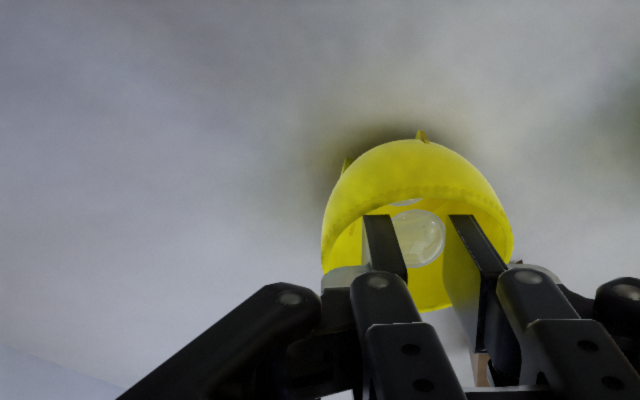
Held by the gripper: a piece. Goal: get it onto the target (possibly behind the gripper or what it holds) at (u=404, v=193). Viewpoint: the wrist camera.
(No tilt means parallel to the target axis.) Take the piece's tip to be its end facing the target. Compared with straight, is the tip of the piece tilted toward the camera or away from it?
The tip is tilted 8° away from the camera.

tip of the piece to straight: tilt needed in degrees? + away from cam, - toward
-8°

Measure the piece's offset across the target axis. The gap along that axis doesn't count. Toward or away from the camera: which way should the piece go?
Away from the camera

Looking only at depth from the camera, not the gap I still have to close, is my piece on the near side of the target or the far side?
It's on the near side.
